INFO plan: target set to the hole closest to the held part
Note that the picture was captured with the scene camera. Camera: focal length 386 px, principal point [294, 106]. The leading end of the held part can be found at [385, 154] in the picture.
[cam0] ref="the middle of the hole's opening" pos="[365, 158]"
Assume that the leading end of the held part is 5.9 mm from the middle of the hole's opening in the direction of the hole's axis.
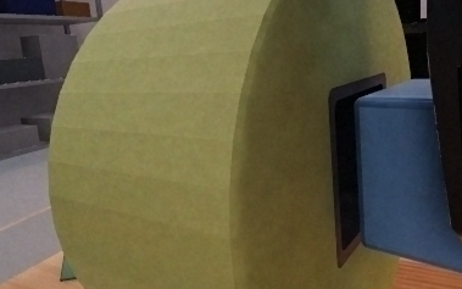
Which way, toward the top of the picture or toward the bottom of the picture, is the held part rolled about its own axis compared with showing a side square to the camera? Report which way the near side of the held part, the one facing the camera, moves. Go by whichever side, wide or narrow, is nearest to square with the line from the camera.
Down

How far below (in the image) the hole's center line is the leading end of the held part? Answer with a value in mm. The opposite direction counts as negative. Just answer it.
-1.2

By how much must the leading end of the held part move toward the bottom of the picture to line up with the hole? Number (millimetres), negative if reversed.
+1.2

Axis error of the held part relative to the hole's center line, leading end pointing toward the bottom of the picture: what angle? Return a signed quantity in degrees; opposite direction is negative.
-2

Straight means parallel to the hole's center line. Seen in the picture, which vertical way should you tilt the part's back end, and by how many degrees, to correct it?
Up, 2°
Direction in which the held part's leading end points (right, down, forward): [-0.80, -0.04, 0.60]

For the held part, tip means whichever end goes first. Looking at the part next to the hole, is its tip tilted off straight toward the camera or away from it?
Its tip is tilted off away from the camera.
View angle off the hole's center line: 70°
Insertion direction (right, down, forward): [-0.86, -0.02, 0.50]
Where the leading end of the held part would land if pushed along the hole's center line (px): [359, 152]
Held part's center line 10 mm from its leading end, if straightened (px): [435, 158]
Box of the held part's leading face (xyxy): [350, 78, 411, 248]
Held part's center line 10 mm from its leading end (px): [434, 160]

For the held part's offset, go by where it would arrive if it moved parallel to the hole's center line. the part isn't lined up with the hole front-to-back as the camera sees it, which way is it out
forward, toward the camera

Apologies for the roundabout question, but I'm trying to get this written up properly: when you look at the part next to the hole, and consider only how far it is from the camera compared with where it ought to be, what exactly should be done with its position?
Move it farther from the camera

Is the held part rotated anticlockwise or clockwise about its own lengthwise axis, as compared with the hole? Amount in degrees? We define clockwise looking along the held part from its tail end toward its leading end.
Anticlockwise, 1°

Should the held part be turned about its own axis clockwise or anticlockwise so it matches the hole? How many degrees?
Clockwise, 1°
